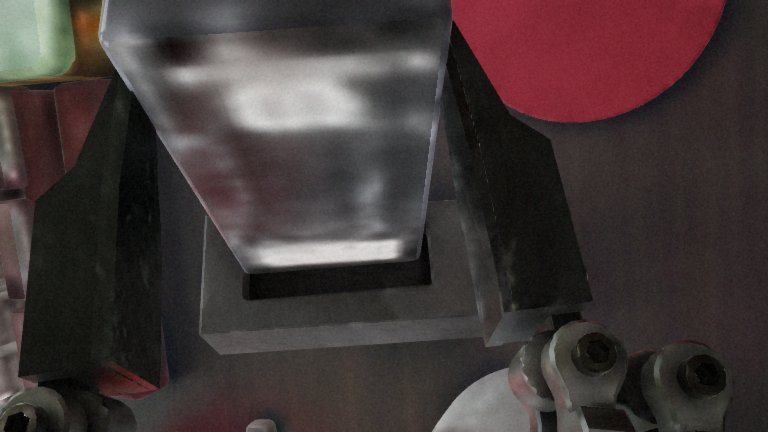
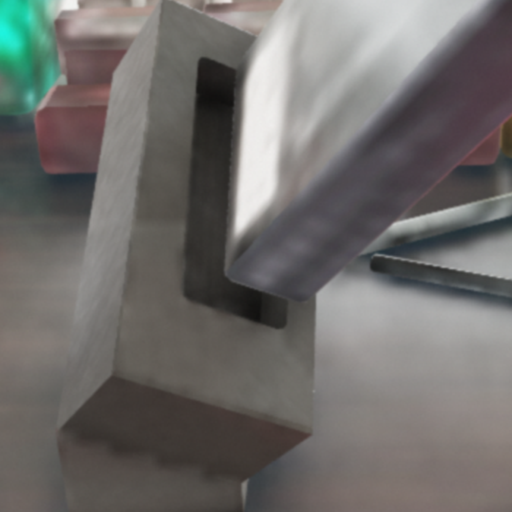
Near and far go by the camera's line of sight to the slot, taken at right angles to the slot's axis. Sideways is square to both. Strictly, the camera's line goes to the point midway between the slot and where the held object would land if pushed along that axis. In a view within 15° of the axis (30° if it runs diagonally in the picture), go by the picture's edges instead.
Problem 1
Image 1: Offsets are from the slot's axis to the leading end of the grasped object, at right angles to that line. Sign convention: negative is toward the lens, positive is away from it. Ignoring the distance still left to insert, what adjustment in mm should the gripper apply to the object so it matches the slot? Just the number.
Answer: -4.6

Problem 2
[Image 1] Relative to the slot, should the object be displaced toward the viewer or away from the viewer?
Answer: Toward the viewer

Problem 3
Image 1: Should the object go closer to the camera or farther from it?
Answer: Closer

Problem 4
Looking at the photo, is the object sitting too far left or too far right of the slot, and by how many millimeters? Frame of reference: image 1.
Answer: Too far left, 0.7 mm

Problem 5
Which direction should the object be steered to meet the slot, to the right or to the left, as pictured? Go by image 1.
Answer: It should be steered to the right.

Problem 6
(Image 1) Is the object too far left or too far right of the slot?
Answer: left
